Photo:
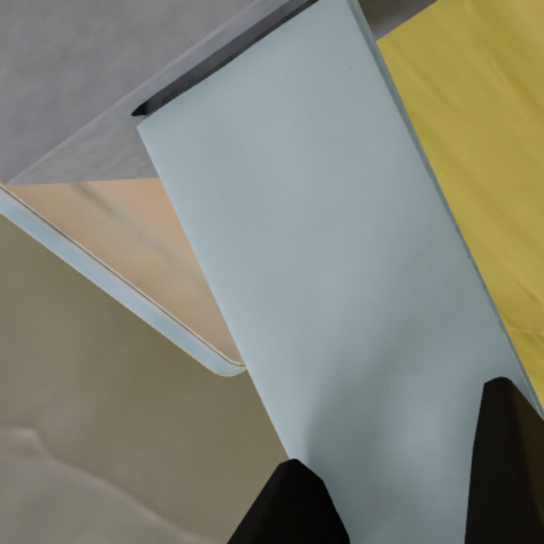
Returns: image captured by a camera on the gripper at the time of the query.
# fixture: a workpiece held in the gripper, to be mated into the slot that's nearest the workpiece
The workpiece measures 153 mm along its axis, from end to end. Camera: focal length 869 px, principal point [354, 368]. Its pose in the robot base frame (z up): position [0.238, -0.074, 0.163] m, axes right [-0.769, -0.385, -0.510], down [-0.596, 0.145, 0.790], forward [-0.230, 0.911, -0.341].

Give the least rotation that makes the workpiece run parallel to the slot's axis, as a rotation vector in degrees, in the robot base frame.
[0, -2, 0]
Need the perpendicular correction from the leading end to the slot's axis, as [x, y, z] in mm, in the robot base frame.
[0.1, -3.7, 0.1]
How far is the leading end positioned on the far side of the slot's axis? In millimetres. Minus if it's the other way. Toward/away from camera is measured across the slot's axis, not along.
+3
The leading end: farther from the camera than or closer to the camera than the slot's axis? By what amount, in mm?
3 mm farther
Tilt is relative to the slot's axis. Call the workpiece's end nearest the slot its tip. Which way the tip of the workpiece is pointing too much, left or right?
It points too much to the right.
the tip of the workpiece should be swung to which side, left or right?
left
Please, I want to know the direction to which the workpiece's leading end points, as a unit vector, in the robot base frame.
[0.88, 0.00, -0.48]
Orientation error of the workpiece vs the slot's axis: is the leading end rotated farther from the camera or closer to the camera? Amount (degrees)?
0.7° farther
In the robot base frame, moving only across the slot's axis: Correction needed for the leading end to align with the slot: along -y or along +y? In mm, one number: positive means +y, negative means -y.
-4
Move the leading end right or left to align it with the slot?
Right
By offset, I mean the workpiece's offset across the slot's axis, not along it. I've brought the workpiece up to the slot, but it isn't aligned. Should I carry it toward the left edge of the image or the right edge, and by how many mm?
The right edge, 2 mm
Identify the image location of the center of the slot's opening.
[237, 42]
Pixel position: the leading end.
[234, 58]
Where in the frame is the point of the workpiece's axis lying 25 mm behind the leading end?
[303, 203]
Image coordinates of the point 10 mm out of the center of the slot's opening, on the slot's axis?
[267, 101]
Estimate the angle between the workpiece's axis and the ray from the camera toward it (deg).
71.5
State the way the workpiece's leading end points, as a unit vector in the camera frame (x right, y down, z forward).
[-0.43, -0.90, -0.04]
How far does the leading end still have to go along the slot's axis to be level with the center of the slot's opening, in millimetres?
1 mm
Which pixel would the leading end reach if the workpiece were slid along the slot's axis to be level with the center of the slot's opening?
[232, 53]
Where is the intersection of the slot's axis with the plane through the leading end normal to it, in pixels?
[240, 47]
